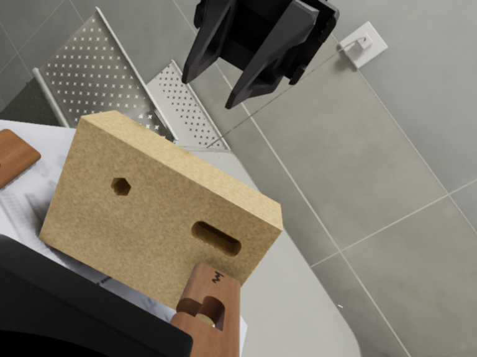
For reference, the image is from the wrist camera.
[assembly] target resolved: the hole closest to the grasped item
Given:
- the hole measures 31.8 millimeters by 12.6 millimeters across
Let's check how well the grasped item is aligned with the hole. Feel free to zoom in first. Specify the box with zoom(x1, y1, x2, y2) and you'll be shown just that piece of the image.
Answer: zoom(100, 147, 310, 357)
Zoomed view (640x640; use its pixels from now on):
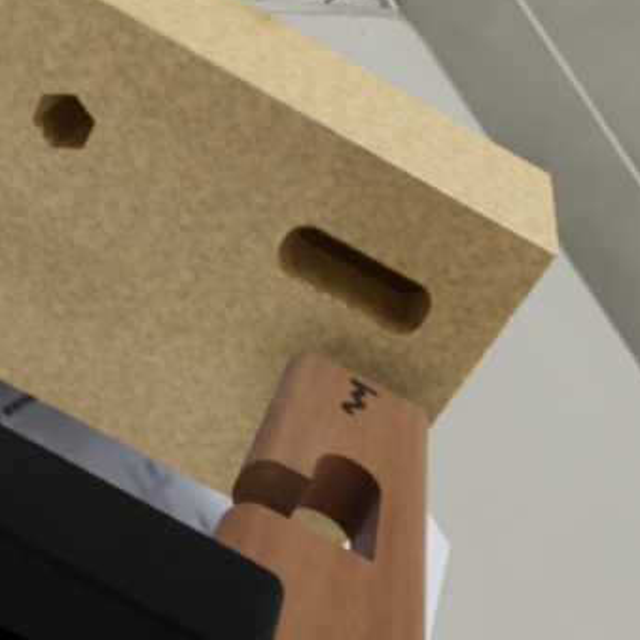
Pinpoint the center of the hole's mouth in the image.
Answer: (354, 280)
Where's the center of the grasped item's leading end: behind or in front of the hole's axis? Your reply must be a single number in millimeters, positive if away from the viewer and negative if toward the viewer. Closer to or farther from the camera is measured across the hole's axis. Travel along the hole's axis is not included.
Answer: 16
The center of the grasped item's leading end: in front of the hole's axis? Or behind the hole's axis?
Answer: Behind
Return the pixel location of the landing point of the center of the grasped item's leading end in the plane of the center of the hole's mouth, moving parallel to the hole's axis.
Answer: (367, 356)
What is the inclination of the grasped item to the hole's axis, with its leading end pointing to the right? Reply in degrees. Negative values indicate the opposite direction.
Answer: -1
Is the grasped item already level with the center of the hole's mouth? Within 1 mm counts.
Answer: No
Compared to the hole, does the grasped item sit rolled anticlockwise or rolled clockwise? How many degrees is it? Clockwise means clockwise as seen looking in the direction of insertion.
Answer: Anticlockwise, 2°
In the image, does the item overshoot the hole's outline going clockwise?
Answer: No.
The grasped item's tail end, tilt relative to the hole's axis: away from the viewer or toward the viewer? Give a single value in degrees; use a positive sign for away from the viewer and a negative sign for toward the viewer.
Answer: -15
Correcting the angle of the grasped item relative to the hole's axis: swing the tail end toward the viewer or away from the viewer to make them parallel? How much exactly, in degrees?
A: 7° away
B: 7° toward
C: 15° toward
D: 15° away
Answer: D
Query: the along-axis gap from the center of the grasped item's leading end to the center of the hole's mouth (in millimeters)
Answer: 14 mm
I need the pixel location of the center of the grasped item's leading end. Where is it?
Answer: (355, 401)
